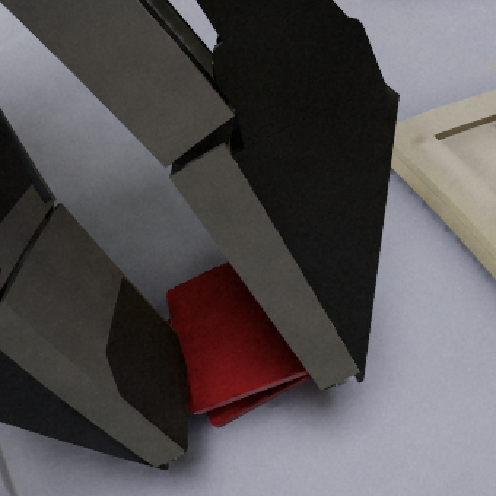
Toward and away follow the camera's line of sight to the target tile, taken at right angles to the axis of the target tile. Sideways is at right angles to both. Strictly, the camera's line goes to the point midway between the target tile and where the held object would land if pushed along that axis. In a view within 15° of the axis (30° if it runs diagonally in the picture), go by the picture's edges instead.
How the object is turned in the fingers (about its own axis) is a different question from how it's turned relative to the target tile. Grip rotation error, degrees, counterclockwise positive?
-5°
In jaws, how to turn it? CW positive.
-5°
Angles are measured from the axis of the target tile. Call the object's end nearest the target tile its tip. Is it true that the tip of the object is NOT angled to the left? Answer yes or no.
yes
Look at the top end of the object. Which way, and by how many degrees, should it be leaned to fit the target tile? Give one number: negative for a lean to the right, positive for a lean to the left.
-15°
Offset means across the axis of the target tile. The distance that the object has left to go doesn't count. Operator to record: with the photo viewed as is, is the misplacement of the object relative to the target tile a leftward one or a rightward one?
Rightward
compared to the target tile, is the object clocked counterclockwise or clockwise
clockwise
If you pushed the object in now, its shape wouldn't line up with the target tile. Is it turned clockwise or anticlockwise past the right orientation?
It's turned clockwise past it.
